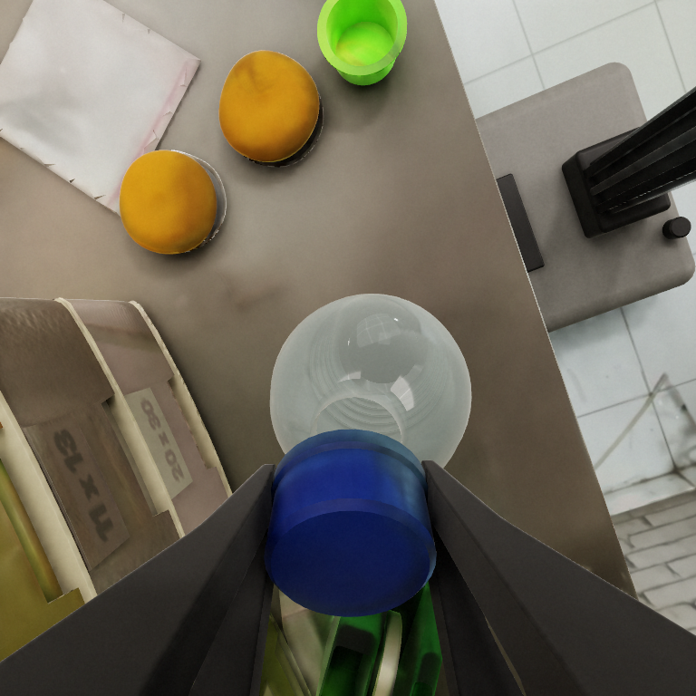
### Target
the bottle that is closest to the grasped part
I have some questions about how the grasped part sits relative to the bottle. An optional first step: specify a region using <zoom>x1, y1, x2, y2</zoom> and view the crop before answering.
<zoom>230, 340, 510, 620</zoom>
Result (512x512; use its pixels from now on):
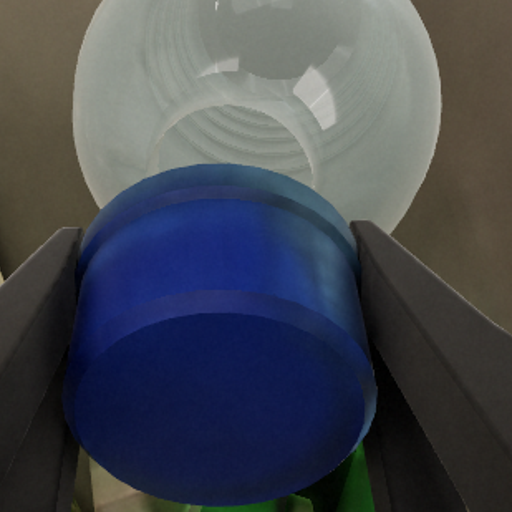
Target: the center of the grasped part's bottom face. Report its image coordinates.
(218, 276)
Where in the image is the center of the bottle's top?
(229, 188)
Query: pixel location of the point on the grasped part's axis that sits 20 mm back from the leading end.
(219, 417)
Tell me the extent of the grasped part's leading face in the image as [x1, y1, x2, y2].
[78, 163, 359, 373]
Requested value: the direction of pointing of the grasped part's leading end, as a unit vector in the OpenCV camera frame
[0.00, -0.47, 0.88]
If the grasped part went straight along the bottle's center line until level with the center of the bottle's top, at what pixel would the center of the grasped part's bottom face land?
(233, 213)
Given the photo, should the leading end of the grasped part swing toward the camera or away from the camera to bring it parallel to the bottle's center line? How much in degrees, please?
away, 21.1°
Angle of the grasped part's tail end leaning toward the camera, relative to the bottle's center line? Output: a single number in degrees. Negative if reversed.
-21.1
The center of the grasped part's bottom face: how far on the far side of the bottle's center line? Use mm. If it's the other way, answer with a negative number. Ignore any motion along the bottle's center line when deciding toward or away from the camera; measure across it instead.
4
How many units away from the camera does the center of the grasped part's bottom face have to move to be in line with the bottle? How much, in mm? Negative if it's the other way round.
-4
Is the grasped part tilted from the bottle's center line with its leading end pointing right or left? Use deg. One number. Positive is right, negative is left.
-10.6
